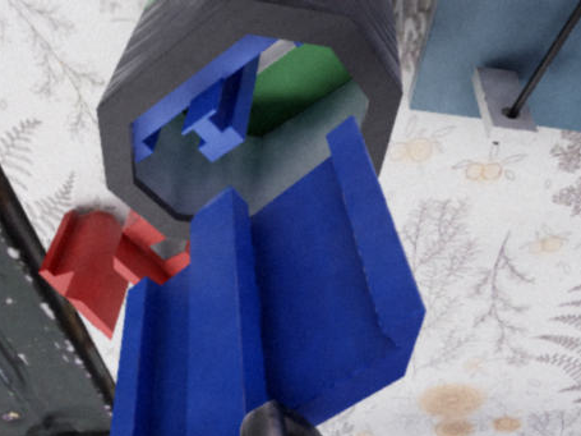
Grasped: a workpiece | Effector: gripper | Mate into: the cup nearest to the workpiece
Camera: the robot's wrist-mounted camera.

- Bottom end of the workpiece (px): (238, 218)
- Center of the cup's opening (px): (243, 145)
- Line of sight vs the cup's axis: 35.4 deg
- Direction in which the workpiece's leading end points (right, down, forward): [-0.13, -0.70, 0.70]
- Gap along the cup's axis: 46.1 mm
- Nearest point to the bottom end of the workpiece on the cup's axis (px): (223, 251)
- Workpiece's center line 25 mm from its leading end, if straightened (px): (225, 295)
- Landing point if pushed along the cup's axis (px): (256, 112)

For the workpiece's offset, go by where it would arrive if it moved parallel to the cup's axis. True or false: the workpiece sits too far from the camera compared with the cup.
False

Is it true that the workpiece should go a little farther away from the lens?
Yes

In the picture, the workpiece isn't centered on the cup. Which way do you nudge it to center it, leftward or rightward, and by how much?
Leftward, 2.2 mm

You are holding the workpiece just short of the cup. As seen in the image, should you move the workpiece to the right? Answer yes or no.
No

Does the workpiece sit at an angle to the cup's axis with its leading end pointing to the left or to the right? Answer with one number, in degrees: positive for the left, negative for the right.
8.0

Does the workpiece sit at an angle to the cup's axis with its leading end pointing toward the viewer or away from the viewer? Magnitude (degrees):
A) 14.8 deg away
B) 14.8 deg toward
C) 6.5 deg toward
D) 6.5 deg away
D
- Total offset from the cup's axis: 12.1 mm
